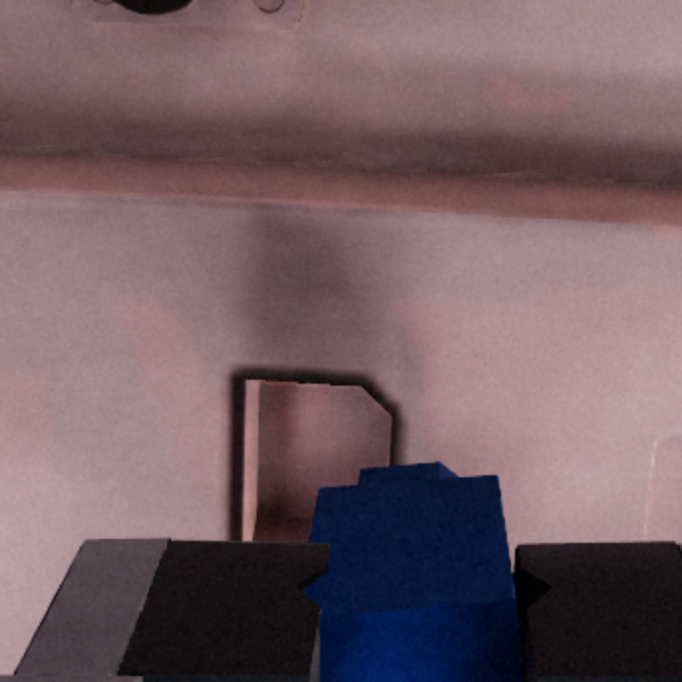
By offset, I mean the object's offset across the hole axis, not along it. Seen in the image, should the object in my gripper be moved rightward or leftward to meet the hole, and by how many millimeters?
Leftward, 8.6 mm
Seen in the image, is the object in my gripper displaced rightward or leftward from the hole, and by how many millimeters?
Rightward, 8.6 mm
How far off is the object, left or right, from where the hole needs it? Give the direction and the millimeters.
8.6 mm right
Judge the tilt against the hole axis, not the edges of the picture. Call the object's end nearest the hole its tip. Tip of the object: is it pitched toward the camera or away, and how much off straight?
Away, 10°
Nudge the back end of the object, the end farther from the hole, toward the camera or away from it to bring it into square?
Away from it
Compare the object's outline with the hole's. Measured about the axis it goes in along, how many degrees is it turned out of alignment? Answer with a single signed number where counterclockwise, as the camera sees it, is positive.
+8 degrees
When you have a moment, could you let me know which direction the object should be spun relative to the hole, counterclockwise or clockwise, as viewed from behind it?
Clockwise
